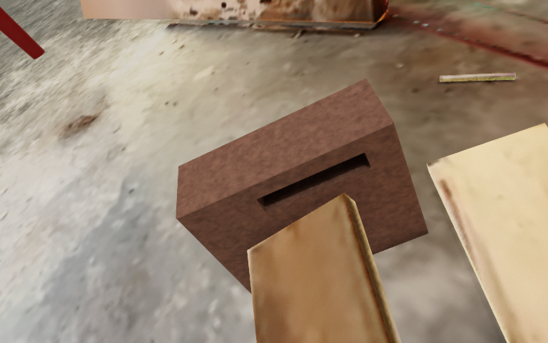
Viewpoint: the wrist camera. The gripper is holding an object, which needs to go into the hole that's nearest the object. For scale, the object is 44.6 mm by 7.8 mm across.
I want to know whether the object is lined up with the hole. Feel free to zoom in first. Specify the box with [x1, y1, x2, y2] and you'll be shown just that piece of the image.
[130, 33, 440, 343]
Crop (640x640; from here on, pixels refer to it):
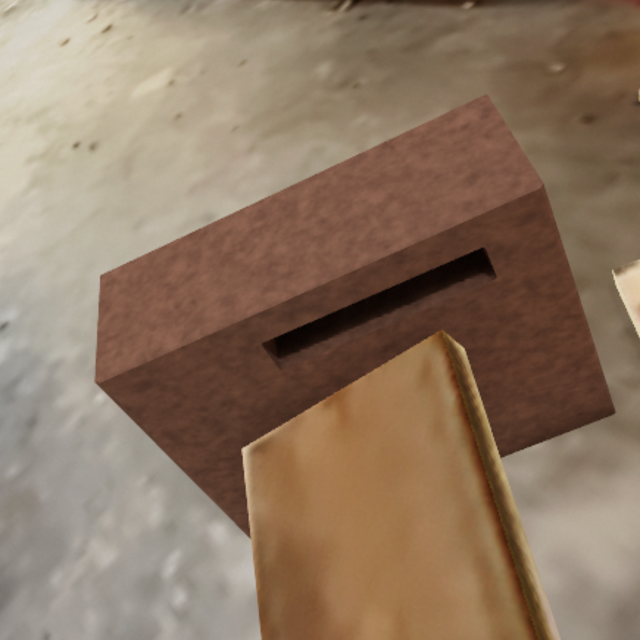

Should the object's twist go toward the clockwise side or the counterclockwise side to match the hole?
clockwise

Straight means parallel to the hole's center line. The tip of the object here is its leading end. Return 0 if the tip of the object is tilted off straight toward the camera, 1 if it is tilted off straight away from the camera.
0

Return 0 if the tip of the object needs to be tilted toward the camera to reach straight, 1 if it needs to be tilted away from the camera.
1

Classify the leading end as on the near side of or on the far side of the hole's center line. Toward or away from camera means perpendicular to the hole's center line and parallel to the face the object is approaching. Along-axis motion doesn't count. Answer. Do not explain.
far side

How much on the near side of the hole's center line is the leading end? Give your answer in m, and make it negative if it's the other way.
-0.0015

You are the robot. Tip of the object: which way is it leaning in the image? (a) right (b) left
a

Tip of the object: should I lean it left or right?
Left.

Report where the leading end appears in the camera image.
(347, 398)

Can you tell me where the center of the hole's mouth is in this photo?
(378, 311)

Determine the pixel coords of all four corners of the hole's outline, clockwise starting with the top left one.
(260, 343), (484, 246), (497, 278), (280, 370)

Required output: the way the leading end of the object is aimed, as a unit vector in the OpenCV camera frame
[-0.12, -0.69, 0.71]

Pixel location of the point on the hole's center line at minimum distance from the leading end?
(399, 379)

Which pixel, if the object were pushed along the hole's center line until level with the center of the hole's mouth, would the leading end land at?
(330, 330)
